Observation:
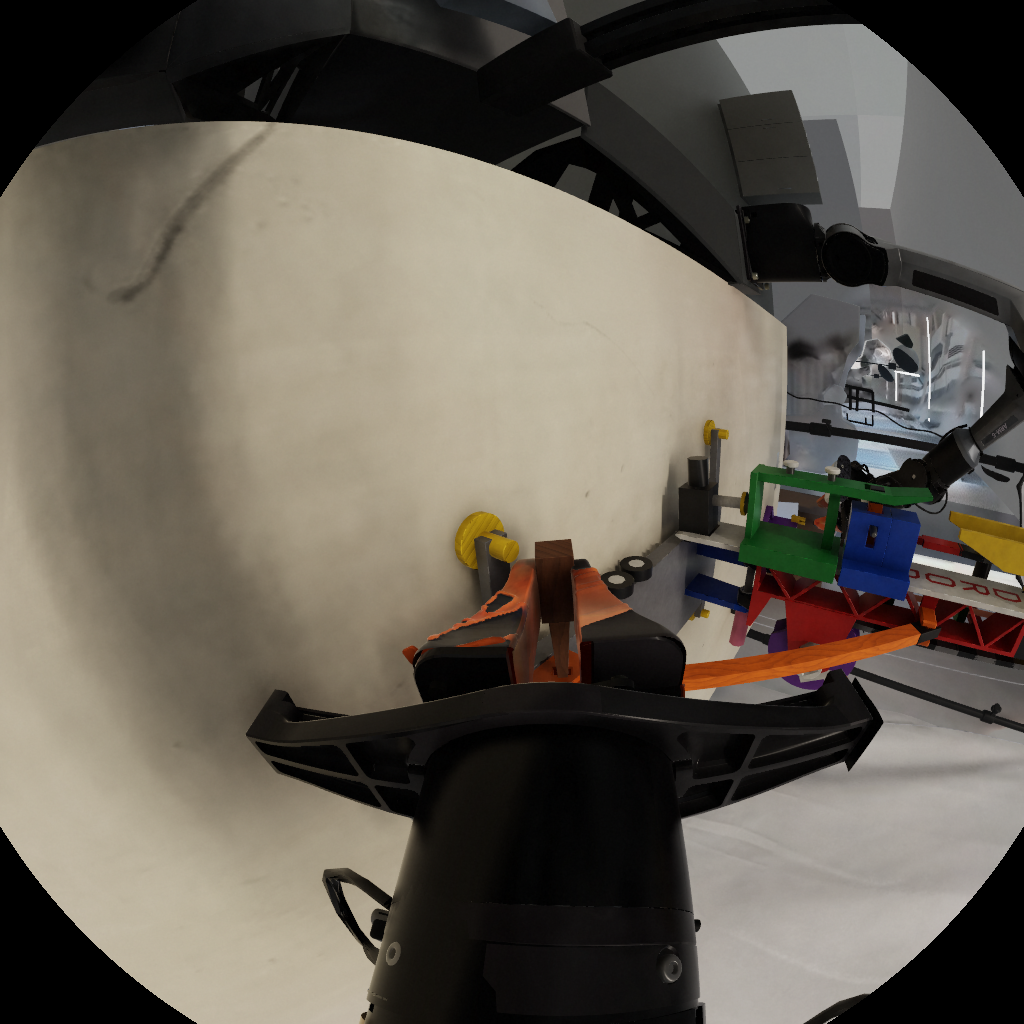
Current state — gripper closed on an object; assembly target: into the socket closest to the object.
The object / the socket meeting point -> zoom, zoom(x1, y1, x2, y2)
zoom(510, 620, 610, 720)
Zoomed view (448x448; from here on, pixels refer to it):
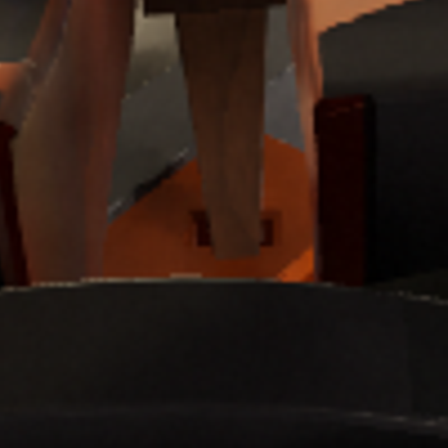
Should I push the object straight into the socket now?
No. Tilt the object's rear end 7° further from the camera, pivoting on its leading end. Twist it 3° clockwise, as seen from its rear end. Shift the object 4.1 mm further from the camera. Then guide it straight in.
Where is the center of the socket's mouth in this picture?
(234, 228)
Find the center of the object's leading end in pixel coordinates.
(236, 245)
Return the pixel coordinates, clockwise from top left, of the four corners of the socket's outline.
(194, 214), (275, 212), (275, 242), (192, 244)
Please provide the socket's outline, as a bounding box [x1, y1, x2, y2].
[192, 212, 275, 244]
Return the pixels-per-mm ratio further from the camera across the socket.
6.1
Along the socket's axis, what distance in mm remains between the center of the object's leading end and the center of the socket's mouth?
1.2 mm
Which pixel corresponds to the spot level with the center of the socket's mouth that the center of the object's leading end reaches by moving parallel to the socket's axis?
(236, 254)
